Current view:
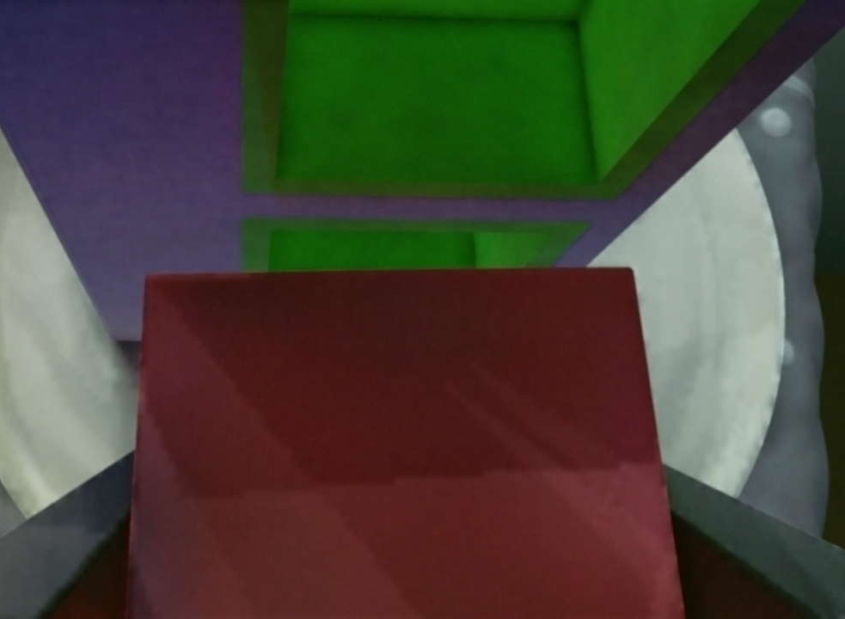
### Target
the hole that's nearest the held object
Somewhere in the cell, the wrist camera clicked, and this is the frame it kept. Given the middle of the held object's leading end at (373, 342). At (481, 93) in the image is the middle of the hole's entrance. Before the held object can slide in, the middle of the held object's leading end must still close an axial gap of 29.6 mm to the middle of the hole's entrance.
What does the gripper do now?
Tilt the held object's rear end 2 degrees further from the camera, pivoting on its leading end. Roll it 5 degrees clockwise, as seen from its rear end. Move the held object 15.4 mm to the right and 8.0 mm nearer to the camera. Then push it straight in.
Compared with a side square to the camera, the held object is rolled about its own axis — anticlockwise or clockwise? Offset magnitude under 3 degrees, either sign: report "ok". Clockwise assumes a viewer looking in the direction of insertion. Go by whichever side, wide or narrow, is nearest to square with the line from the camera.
Clockwise
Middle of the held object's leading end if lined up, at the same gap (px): (500, 317)
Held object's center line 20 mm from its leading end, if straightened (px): (379, 501)
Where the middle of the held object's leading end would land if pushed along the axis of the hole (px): (365, 134)
